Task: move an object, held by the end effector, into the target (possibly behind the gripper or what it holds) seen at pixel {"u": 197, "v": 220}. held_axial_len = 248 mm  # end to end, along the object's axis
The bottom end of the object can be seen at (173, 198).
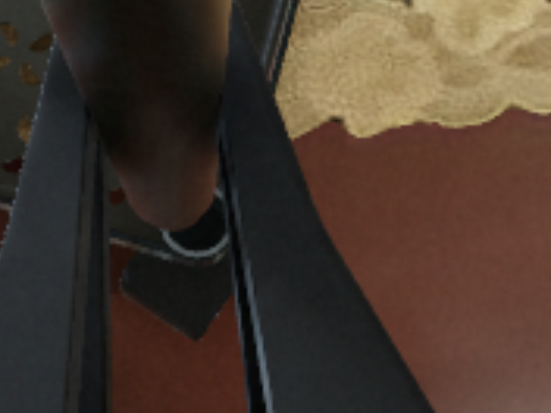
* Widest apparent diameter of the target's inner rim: 61 px
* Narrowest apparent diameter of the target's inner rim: 59 px
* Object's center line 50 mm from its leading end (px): (164, 148)
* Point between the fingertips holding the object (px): (150, 21)
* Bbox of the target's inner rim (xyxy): [167, 190, 228, 250]
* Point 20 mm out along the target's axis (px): (196, 208)
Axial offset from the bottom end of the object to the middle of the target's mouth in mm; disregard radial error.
Unclear from nearly end-on: about 13 to 38 mm. A look from the side would help.
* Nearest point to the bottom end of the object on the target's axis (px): (195, 201)
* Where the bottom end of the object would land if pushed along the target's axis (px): (177, 217)
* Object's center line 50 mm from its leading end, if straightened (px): (161, 150)
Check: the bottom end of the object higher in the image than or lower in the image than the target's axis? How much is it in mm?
Higher, 0.9 mm
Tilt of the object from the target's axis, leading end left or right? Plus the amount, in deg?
Left, 1°
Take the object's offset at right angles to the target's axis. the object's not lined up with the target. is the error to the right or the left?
to the left
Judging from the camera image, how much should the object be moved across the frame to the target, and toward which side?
4.5 mm toward the right
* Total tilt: 1°
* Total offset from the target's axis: 4.6 mm
